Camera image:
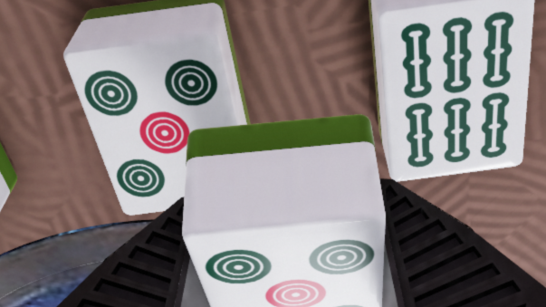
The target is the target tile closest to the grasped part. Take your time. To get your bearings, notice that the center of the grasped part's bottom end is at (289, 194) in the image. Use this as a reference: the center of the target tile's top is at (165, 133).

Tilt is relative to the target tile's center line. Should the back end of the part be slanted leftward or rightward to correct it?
It should be slanted leftward.

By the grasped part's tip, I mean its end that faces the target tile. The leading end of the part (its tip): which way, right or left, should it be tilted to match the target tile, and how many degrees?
Right, 4°

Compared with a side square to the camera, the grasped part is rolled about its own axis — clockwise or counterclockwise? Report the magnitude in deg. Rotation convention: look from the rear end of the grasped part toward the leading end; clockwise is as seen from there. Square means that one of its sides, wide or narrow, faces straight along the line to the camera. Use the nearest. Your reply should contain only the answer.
counterclockwise, 3°

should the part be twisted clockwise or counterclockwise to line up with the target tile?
counterclockwise

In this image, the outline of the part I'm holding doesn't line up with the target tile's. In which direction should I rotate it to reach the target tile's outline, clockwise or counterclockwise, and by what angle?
Counterclockwise, 3°.

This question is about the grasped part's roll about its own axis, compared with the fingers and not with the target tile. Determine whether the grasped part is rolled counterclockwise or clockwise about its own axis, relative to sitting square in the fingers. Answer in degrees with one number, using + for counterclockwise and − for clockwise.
-1

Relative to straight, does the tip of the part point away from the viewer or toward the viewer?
toward
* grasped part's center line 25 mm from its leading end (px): (295, 294)
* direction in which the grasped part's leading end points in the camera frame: [-0.08, -0.79, 0.61]

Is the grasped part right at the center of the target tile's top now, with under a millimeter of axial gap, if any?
no
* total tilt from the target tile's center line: 16°
